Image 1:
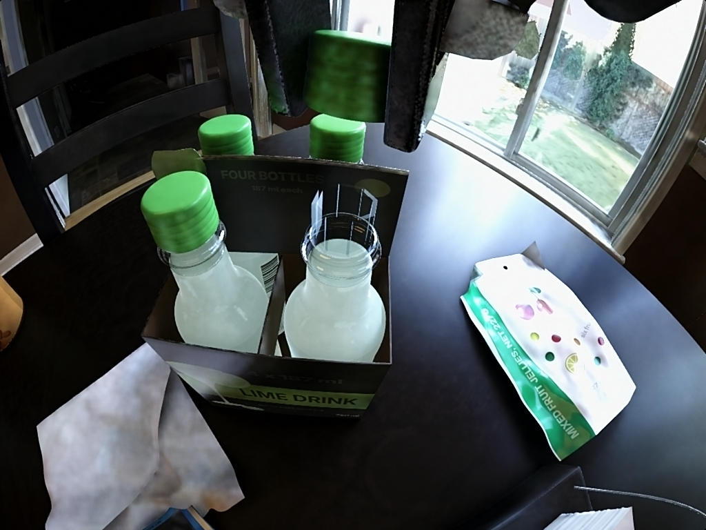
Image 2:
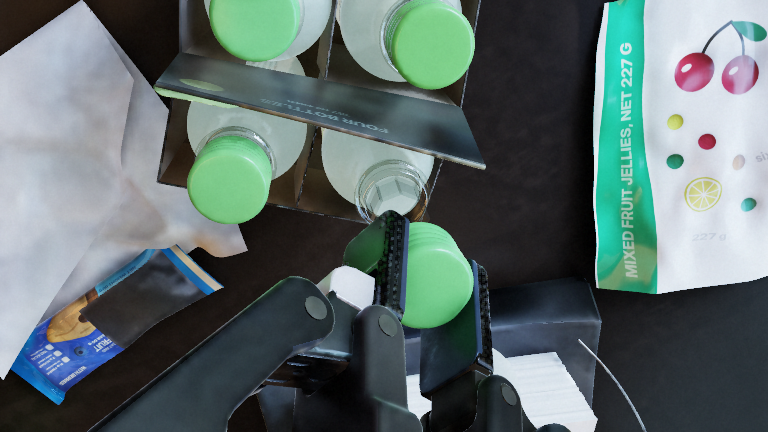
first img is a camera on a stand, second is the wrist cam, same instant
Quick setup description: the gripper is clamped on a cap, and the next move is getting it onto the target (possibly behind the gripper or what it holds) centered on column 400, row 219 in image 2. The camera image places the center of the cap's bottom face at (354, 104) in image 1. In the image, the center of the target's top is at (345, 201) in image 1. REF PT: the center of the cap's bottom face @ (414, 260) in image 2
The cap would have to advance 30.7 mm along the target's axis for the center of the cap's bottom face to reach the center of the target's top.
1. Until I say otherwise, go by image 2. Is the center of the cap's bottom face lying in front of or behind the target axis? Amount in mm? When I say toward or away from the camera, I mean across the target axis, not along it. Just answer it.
0.3 mm in front
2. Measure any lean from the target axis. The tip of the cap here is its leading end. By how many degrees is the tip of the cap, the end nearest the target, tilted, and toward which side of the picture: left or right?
4.3° to the left
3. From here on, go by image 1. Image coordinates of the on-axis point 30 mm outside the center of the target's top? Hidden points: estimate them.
(353, 107)
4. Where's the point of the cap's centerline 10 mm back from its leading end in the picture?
(360, 67)
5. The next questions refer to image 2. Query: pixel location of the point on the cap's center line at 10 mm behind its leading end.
(422, 276)
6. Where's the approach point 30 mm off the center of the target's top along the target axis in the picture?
(413, 260)
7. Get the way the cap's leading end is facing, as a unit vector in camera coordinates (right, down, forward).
[-0.18, -0.38, 0.91]
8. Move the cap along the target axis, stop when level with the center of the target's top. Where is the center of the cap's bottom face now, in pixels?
(400, 218)
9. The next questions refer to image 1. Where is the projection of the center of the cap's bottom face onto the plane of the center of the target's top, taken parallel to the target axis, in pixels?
(345, 201)
